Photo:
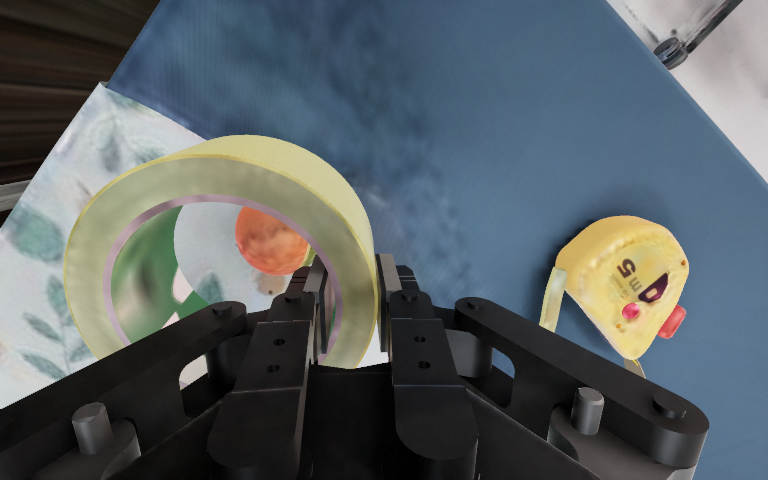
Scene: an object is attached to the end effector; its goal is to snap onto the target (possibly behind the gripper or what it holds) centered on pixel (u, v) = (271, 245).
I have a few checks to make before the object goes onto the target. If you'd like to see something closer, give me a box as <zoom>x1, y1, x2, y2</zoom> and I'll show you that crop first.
<zoom>70, 70, 480, 480</zoom>
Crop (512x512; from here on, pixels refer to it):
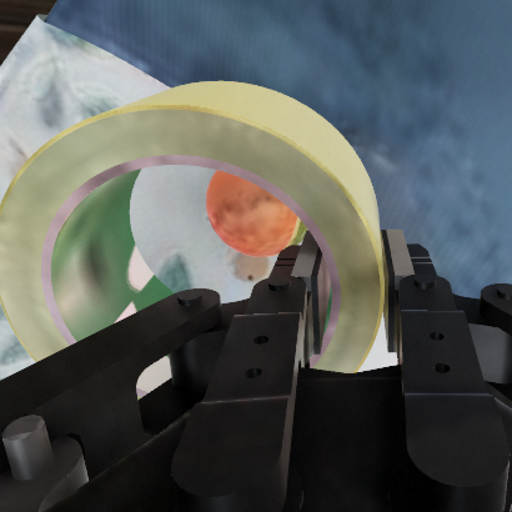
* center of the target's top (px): [252, 219]
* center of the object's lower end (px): [236, 227]
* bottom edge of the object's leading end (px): [250, 346]
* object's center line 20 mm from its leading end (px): [221, 251]
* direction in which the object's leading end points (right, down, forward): [-0.06, -0.37, 0.93]
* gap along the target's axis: 19.9 mm
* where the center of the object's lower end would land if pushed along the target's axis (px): [248, 211]
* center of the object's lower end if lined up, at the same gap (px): [240, 236]

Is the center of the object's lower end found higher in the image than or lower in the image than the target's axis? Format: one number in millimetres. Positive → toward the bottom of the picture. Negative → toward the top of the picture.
-3.4

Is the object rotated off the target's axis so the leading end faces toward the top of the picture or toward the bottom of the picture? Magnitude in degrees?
4° up

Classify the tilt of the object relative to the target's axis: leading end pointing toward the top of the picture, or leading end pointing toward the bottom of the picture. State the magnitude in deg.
4° up
